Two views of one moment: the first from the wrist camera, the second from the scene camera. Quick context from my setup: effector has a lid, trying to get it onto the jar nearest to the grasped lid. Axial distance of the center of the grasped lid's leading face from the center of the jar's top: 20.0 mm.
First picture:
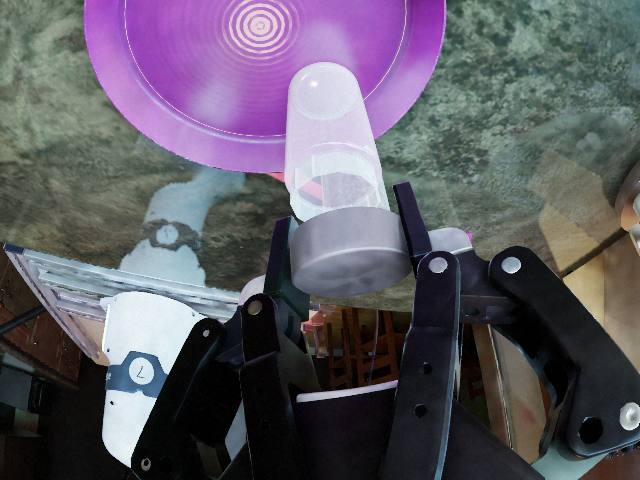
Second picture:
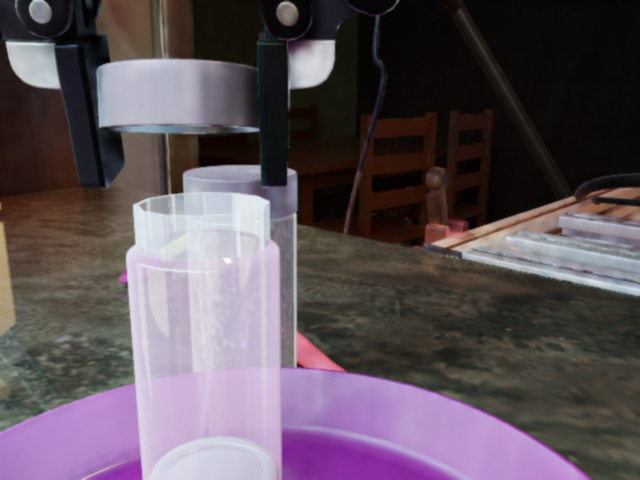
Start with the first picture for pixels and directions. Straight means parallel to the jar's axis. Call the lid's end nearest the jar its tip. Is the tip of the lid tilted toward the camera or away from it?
toward

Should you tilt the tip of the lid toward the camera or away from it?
away

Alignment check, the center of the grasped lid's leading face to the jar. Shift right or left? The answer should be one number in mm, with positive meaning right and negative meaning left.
-3

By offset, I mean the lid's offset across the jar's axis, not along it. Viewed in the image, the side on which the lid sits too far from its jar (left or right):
Right

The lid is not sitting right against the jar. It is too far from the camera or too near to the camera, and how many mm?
Too near to the camera, by 2 mm.
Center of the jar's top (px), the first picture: (336, 202)
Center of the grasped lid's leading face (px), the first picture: (348, 239)
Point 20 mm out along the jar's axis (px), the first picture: (340, 243)
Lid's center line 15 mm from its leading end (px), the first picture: (354, 277)
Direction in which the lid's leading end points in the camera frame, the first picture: [-0.10, -0.88, 0.47]
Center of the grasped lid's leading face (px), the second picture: (185, 129)
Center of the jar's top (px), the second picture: (202, 203)
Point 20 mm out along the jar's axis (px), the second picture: (199, 129)
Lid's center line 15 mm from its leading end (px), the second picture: (183, 71)
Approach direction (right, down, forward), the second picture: [-0.01, 0.97, 0.24]
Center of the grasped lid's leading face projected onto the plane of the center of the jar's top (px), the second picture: (188, 204)
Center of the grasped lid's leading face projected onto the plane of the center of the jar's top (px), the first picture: (343, 198)
